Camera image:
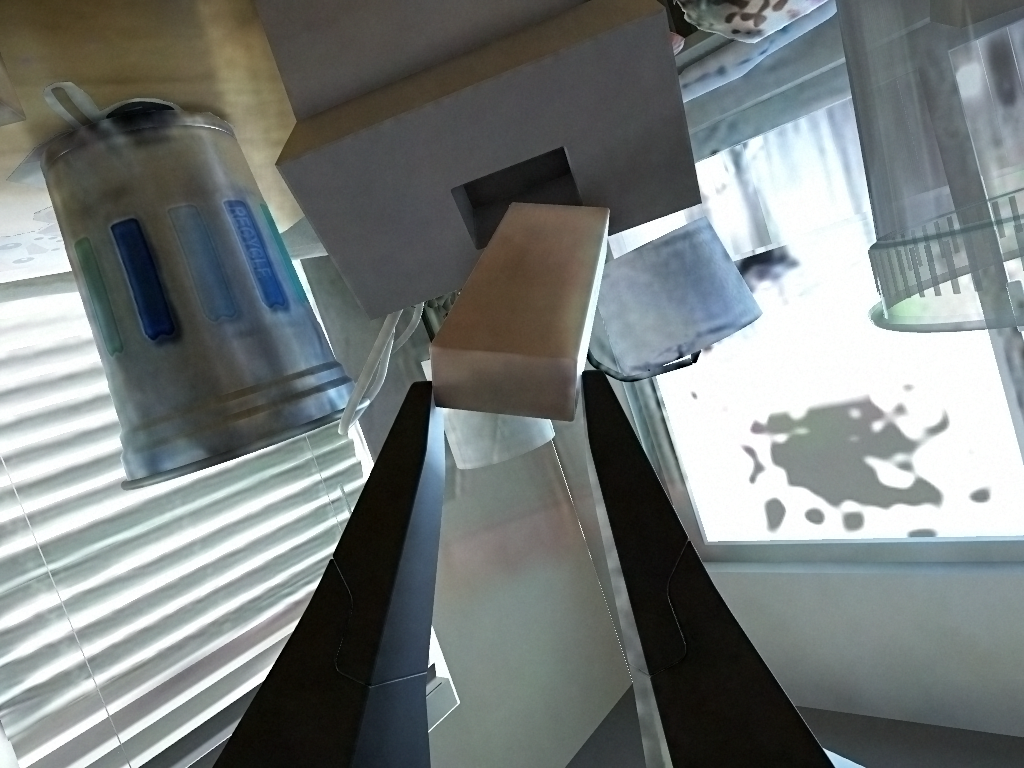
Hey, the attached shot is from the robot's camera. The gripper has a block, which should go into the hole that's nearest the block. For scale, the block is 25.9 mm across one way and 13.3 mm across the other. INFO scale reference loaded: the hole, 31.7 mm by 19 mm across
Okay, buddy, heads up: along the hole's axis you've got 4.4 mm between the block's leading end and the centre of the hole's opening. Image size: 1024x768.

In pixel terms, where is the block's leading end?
[559, 228]
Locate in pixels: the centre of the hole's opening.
[519, 200]
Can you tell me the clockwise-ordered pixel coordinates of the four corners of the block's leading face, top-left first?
[511, 201], [609, 207], [606, 255], [511, 248]
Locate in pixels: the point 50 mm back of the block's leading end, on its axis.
[527, 316]
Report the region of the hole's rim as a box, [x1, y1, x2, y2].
[449, 145, 586, 250]
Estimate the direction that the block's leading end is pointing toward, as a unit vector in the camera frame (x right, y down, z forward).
[0.19, -0.55, 0.82]
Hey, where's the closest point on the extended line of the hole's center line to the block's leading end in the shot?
[520, 207]
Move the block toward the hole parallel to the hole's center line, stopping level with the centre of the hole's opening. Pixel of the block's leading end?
[557, 221]
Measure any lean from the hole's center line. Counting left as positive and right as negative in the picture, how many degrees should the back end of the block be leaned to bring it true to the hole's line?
-14°
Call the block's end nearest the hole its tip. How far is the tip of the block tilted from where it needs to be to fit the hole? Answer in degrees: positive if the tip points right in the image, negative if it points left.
+14°
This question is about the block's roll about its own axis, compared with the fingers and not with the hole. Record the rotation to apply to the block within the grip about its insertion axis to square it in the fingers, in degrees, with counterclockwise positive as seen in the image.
+5°
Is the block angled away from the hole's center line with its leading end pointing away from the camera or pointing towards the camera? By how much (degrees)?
away, 9 degrees
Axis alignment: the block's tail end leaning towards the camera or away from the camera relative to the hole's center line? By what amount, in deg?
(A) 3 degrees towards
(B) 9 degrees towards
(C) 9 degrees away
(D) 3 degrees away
B
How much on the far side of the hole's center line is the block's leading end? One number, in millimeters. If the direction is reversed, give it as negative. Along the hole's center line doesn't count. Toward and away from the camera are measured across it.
8.8
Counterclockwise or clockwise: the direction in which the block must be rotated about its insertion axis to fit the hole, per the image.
counterclockwise
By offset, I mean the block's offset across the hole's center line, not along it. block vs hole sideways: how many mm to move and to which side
8.4 mm, left
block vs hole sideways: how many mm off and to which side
8.4 mm, right
